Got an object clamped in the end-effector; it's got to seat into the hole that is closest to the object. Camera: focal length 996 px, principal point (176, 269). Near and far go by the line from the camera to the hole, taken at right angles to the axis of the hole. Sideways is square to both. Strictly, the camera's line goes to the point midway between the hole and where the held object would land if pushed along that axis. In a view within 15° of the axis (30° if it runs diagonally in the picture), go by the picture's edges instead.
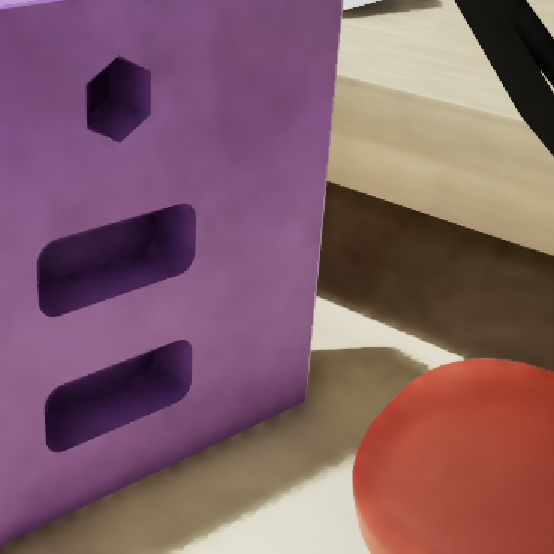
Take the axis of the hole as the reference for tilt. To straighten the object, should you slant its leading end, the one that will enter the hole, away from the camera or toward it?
away

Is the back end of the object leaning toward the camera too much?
No

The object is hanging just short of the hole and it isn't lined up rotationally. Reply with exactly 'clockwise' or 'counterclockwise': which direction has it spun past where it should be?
counterclockwise

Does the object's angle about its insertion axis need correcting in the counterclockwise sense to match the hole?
No.
